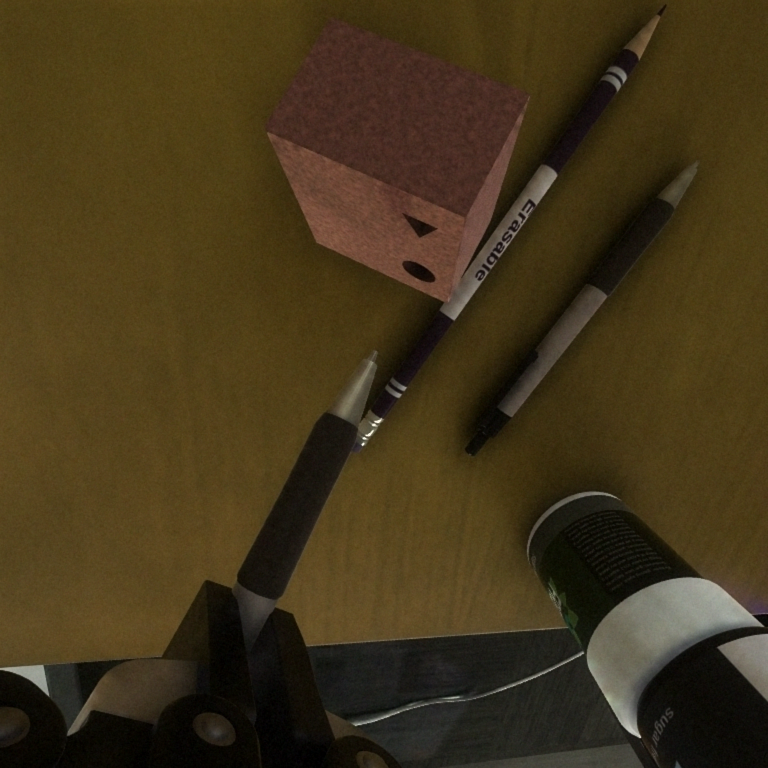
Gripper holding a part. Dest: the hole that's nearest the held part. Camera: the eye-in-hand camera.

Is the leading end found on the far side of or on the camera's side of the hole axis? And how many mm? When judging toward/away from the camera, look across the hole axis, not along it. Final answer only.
camera's side, 2.7 mm

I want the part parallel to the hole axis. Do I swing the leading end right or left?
right

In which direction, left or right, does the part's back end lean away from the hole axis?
right

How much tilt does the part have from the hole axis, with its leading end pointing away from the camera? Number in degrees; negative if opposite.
9

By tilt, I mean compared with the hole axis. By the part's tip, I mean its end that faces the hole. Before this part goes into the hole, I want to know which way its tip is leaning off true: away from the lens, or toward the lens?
Away from the lens

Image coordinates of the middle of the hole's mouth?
(418, 271)

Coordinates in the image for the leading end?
(375, 351)

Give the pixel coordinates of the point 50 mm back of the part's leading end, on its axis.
(275, 556)

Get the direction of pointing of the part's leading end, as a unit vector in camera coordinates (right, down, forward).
[0.41, -0.87, 0.27]

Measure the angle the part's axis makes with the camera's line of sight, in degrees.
71°

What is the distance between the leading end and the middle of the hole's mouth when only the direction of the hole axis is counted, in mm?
23.4 mm

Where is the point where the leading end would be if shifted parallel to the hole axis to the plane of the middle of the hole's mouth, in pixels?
(420, 267)
